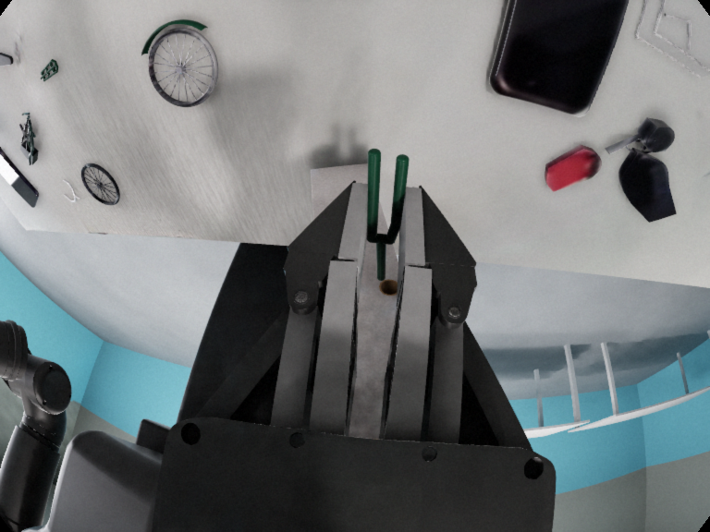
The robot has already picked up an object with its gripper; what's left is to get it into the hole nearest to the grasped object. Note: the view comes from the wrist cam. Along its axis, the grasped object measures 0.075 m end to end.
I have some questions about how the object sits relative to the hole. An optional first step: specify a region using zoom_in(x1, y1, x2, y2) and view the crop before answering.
zoom_in(330, 240, 430, 340)
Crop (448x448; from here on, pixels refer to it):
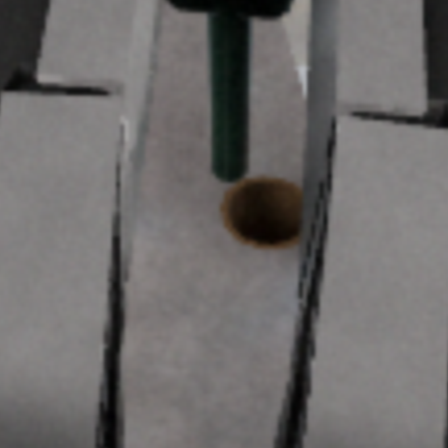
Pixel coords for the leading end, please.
(229, 170)
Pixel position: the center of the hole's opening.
(267, 212)
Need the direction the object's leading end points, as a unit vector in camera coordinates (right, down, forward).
[0.03, 0.61, 0.80]
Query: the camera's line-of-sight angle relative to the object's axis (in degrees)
35 degrees
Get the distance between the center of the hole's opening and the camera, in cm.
15.9 cm
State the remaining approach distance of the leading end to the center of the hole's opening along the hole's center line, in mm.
4.2 mm
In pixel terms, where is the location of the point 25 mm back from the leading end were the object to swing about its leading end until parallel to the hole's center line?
(242, 30)
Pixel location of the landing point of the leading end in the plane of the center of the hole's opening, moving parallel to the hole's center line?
(227, 190)
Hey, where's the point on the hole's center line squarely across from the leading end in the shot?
(270, 192)
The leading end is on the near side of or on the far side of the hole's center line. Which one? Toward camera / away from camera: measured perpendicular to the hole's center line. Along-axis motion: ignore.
far side
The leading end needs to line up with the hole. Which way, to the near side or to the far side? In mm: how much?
near side, 2.4 mm
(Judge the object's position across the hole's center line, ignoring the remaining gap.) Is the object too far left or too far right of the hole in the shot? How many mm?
Left, 5.1 mm
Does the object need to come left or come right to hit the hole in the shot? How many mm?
Right, 5.1 mm
